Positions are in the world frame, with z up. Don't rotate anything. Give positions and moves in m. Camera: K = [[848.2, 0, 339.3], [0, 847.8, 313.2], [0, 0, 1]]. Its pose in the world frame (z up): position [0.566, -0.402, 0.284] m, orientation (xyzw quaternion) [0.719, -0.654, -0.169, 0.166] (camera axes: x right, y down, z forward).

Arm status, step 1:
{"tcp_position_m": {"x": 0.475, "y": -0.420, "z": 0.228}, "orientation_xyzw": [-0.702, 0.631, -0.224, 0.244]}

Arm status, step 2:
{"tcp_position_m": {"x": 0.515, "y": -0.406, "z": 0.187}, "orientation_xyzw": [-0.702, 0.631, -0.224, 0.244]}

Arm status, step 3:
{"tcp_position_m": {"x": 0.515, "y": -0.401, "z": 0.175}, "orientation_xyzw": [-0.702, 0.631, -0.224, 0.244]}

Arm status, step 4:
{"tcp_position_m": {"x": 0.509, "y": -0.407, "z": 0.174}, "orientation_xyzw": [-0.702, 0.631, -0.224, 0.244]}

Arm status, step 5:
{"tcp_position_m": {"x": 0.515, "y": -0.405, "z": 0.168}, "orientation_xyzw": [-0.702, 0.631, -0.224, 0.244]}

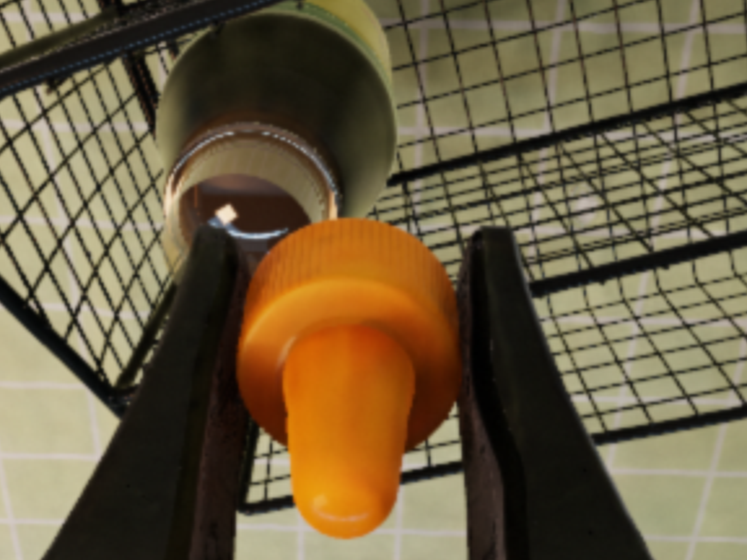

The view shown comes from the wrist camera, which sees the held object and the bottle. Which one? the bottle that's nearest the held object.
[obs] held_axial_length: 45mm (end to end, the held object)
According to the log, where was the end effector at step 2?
{"x": 0.515, "y": -0.406, "z": 0.187}

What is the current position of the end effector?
{"x": 0.515, "y": -0.405, "z": 0.168}

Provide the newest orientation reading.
[-0.702, 0.631, -0.224, 0.244]

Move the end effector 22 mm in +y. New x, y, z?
{"x": 0.515, "y": -0.383, "z": 0.168}

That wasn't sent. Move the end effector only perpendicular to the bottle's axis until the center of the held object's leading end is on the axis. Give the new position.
{"x": 0.518, "y": -0.386, "z": 0.168}
